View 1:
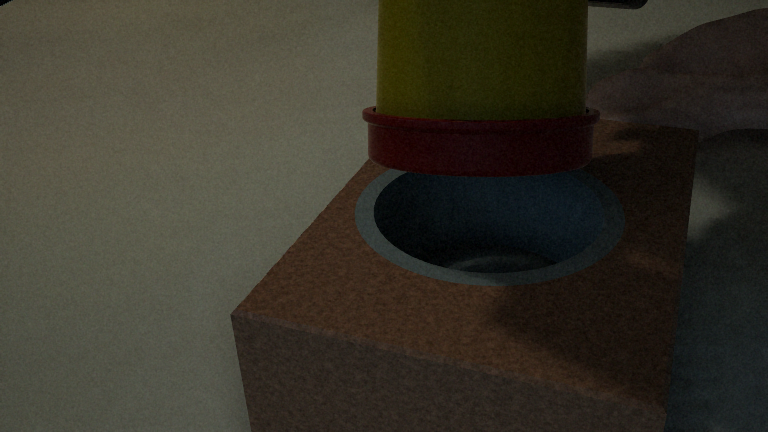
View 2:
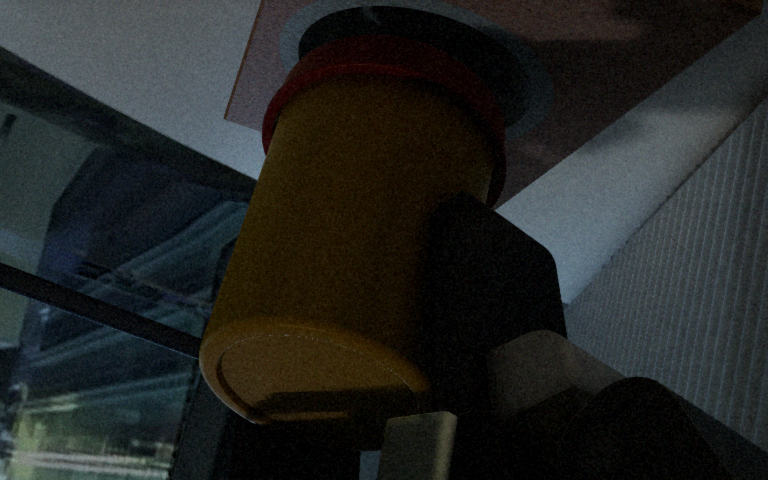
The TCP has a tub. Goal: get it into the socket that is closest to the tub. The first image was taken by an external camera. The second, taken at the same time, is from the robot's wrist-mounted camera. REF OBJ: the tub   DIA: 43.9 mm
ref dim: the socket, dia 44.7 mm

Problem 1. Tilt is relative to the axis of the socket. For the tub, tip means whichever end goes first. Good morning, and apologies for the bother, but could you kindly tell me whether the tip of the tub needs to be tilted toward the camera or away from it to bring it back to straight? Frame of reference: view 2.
Toward
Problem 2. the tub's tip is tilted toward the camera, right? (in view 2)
no
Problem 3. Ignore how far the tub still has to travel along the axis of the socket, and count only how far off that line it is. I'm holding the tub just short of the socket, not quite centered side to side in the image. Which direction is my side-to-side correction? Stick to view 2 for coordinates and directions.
Rightward.
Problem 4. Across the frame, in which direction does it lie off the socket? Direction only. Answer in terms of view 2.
left
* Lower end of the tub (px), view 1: (478, 159)
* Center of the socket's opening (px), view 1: (487, 207)
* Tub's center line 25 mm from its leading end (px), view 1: (481, 24)
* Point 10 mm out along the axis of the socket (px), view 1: (488, 162)
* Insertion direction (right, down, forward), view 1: [0.04, 0.86, 0.51]
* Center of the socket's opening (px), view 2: (413, 80)
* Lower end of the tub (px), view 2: (391, 125)
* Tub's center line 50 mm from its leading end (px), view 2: (328, 354)
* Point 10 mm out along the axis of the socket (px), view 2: (402, 126)
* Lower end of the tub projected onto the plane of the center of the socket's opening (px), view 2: (403, 76)
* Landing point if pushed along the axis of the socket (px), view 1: (476, 206)
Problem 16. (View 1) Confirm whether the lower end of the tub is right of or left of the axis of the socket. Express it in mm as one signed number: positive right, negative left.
-2.0
